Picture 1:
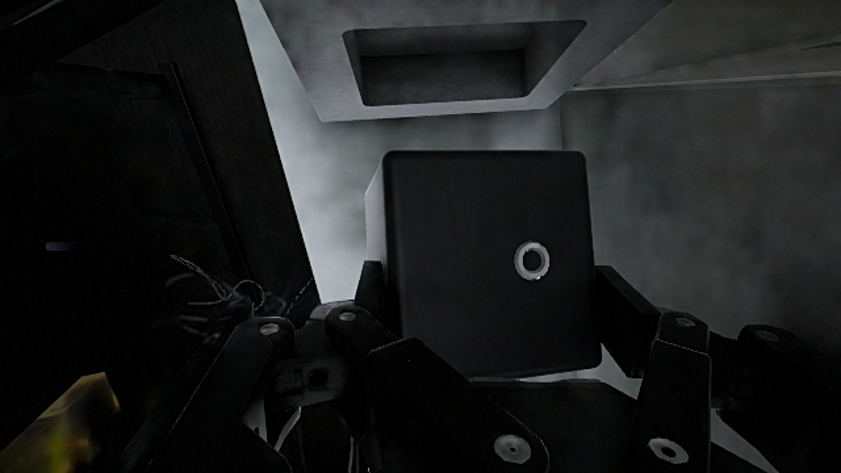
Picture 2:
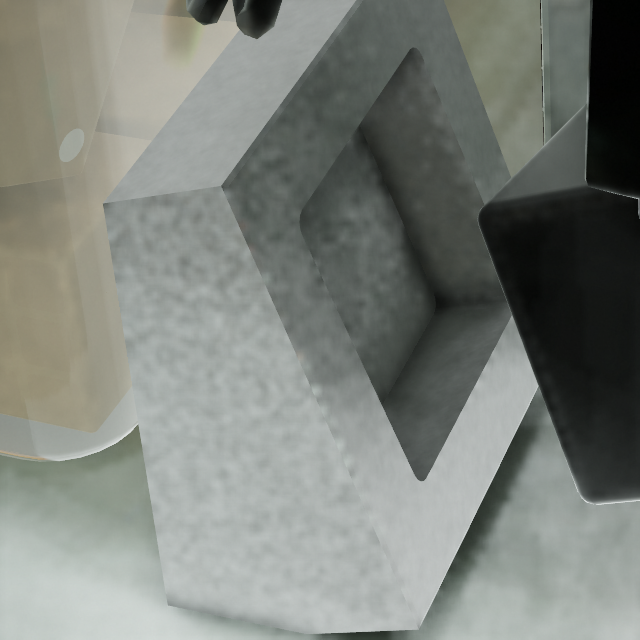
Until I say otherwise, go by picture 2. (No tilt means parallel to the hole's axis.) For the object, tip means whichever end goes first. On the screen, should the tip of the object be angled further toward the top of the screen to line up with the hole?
Yes

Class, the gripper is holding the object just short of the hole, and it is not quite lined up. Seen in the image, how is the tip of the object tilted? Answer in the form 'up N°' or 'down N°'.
down 2°

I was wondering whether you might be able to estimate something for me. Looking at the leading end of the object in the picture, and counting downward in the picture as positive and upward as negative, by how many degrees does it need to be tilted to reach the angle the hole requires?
-2°

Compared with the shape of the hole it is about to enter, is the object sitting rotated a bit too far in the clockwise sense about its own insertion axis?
Yes

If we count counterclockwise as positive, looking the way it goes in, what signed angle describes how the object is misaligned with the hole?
-10°

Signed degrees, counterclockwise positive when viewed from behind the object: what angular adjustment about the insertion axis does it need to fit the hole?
+10

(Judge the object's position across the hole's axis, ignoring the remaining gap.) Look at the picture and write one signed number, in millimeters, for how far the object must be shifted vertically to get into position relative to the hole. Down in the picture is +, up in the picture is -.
-12 mm

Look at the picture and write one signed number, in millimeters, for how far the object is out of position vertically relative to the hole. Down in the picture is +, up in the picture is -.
+12 mm

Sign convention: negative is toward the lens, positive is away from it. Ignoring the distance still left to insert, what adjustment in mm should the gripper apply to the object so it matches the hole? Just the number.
-9

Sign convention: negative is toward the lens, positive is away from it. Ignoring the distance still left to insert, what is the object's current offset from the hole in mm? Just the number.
9

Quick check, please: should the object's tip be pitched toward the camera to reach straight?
Yes

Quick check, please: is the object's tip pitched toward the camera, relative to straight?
No
